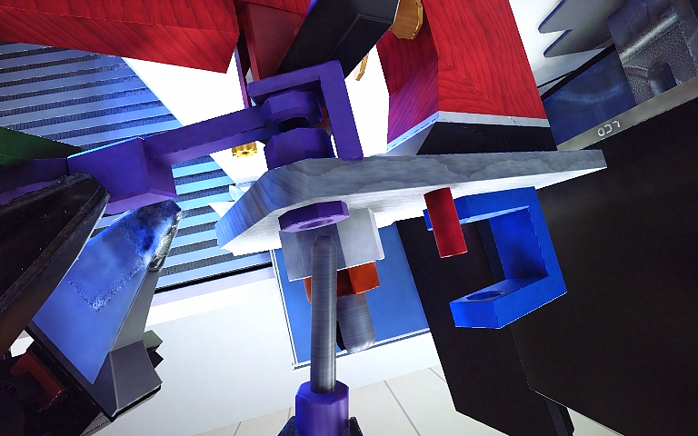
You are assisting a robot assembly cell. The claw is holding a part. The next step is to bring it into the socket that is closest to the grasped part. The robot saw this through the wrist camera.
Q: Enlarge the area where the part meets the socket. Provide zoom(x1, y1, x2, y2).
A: zoom(220, 170, 400, 350)
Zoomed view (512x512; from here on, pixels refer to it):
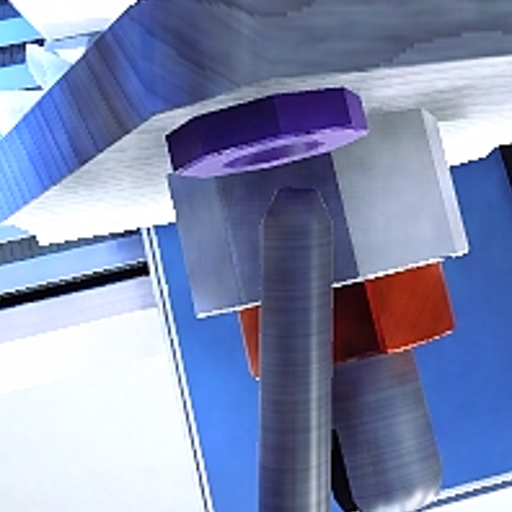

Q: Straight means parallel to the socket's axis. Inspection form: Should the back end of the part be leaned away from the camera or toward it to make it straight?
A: The back end should be leaned 6° toward the camera.

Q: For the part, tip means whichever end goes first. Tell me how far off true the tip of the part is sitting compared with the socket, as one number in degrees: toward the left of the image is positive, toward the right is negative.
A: -13°

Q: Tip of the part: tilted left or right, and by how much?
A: Right by 13°
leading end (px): x=297, y=186
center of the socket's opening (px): x=273, y=154
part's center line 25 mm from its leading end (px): x=294, y=447
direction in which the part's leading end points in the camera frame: [0.01, -1.00, 0.04]
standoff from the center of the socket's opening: 3.6 mm
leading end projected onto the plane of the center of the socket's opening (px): x=289, y=151
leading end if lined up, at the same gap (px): x=281, y=190
